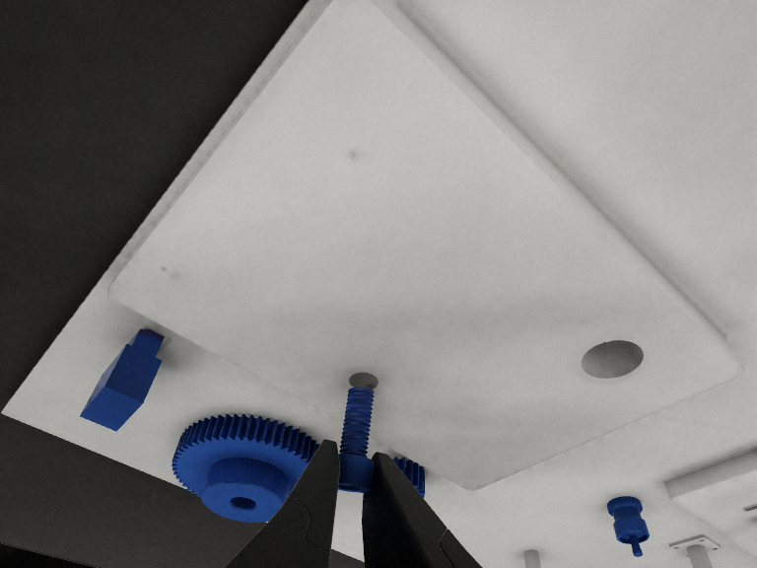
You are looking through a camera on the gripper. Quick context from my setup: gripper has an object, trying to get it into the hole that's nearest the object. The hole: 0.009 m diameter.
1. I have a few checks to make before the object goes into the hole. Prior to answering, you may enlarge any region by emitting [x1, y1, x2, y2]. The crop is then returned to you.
[280, 350, 420, 490]
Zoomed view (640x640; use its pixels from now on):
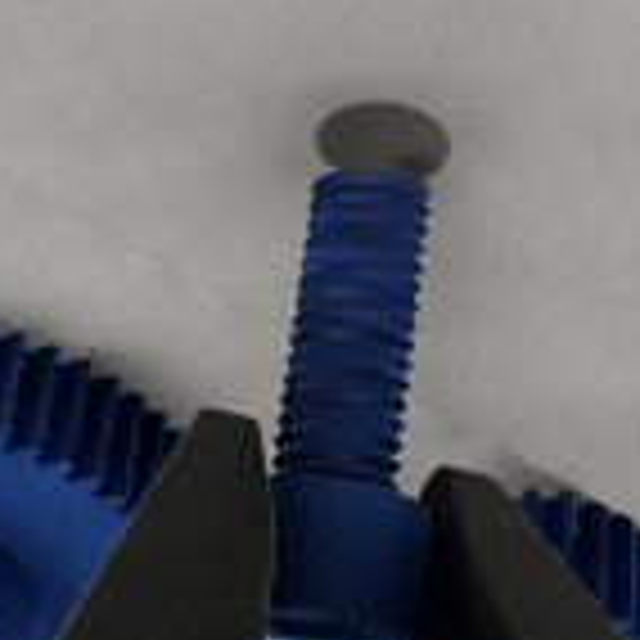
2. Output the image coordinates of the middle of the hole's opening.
(383, 145)
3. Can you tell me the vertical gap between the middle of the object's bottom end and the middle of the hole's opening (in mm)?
3.6
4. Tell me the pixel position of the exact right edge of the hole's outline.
(449, 151)
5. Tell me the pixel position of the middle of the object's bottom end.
(372, 190)
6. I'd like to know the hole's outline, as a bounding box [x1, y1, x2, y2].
[317, 104, 449, 185]
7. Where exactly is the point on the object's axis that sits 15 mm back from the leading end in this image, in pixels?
(342, 414)
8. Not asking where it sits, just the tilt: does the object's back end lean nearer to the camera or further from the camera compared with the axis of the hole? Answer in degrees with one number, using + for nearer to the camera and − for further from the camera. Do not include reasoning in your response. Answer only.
-18
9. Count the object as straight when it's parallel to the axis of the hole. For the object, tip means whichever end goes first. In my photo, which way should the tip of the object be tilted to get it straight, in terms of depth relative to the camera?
Away from the camera
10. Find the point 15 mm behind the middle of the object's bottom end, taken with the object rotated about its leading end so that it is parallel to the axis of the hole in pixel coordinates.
(353, 386)
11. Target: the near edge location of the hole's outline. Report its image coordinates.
(387, 104)
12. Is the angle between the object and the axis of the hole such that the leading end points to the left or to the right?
right
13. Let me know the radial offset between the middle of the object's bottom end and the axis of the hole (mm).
0.5
